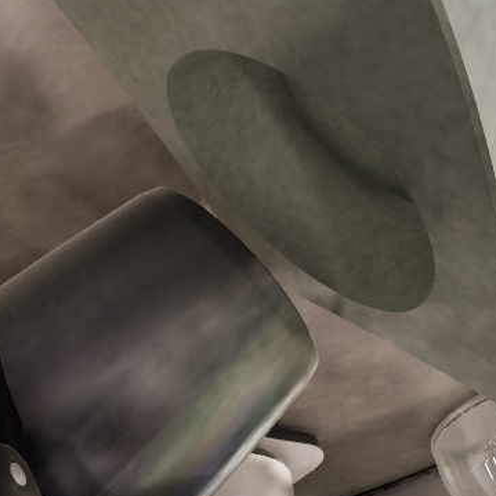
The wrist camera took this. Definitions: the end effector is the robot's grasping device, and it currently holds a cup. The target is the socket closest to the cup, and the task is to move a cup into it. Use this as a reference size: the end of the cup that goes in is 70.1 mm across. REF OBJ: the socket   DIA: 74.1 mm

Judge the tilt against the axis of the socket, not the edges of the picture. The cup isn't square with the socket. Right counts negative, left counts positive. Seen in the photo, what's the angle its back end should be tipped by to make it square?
-4°
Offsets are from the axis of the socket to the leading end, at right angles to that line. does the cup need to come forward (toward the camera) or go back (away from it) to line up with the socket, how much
forward, 22.4 mm
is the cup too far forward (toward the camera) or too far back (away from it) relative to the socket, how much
too far back, 22.4 mm
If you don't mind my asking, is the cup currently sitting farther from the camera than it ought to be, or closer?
farther
